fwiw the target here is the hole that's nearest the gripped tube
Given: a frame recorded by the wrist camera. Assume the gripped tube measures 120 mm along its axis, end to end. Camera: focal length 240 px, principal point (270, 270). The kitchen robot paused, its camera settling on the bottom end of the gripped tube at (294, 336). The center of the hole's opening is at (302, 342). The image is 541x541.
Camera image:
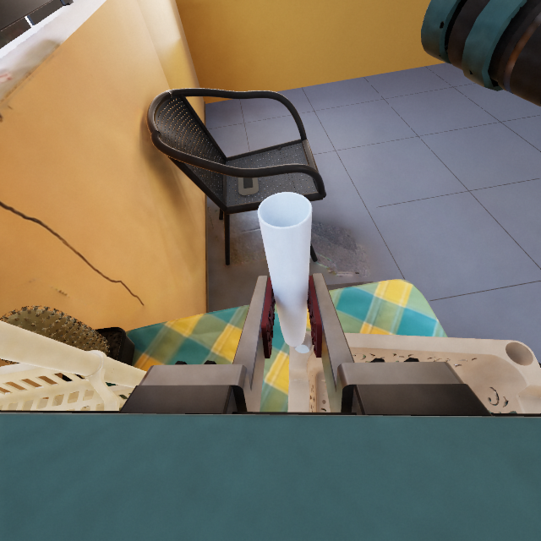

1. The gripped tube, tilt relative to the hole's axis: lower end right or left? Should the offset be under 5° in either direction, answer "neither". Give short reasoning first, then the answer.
Lower end at (294, 336)
50 mm back along its center line: (291, 305)
If it were straight, that would be at (293, 309)
The difference has a component of 2.2 px left
At about 1.78 px/mm, that's 2.2 / 1.78 = 1.2 mm
Its rear end leans asin(1.2 / 50) = 1° that way, so its lower end points right
Final answer: neither

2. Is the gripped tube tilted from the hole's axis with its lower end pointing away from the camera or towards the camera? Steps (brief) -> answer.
If it were straight, the gripped tube would be seen about 17° from end-on
It's seen about 20° from end-on
Its rear end leans 20 - 17 = 3° away from the camera, so its lower end points towards the camera
Final answer: Towards

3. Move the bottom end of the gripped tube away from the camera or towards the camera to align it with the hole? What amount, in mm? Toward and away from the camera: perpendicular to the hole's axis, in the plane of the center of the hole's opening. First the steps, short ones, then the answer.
Lower end at (294, 336), hole at (302, 342)
Gap along the axis ≈ 16.2 mm
Pushed straight in, it lands at (294, 342)
Its miss has a component of 0.9 px towards the camera
Scale that way ≈ 1.27 px/mm
Offset = 0.9 / 1.27 = 0.7 mm
Final answer: Away, 0.7 mm

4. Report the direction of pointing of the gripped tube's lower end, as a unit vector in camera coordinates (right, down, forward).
[0.11, 0.57, 0.81]
